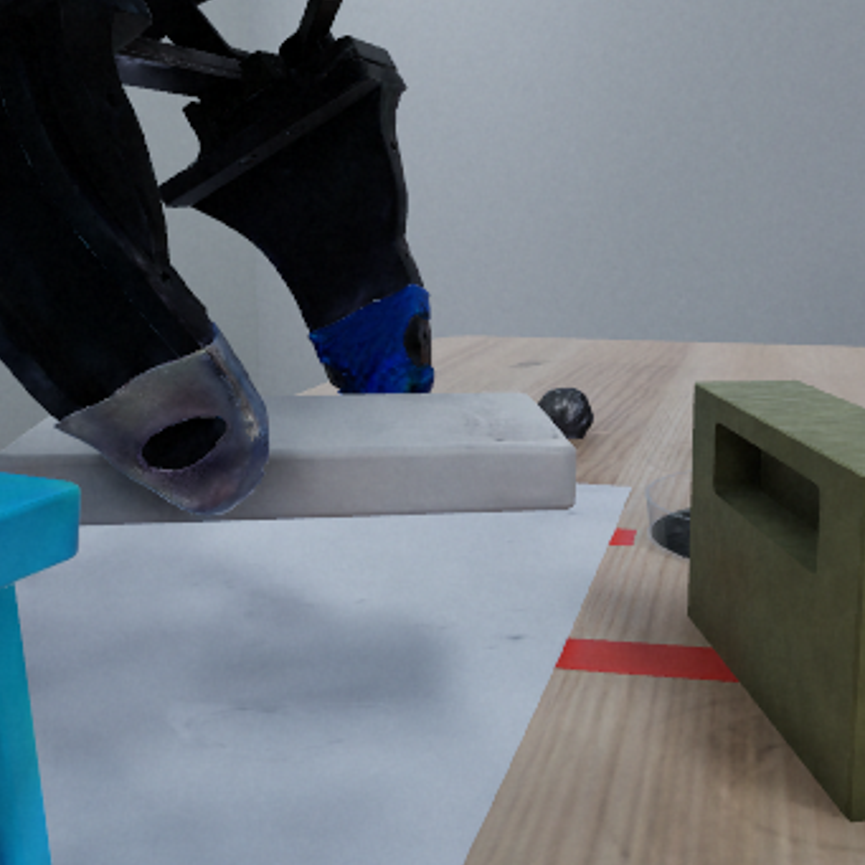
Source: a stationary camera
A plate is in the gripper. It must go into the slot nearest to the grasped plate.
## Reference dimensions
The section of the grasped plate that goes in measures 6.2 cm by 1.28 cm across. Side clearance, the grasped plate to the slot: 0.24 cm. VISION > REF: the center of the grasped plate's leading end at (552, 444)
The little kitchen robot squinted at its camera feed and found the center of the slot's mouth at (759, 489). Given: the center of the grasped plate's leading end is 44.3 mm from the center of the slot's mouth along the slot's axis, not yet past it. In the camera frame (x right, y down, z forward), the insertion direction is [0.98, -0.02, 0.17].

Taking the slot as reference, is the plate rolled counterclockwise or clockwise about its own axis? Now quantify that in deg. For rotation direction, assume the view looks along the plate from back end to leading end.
0.1 deg clockwise
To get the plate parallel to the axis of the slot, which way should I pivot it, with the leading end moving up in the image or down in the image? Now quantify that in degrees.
0.3 deg up
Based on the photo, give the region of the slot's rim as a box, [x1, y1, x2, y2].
[713, 420, 820, 577]
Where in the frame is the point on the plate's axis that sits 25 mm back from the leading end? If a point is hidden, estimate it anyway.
(433, 447)
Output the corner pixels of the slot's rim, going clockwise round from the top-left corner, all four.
(715, 420), (820, 485), (816, 577), (713, 491)
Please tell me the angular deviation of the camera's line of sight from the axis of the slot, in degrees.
71.1
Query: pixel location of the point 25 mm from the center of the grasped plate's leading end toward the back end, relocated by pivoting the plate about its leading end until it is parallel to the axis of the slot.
(433, 447)
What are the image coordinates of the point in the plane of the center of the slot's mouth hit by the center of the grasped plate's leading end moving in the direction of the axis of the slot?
(753, 439)
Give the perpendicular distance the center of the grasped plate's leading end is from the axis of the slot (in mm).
11.0
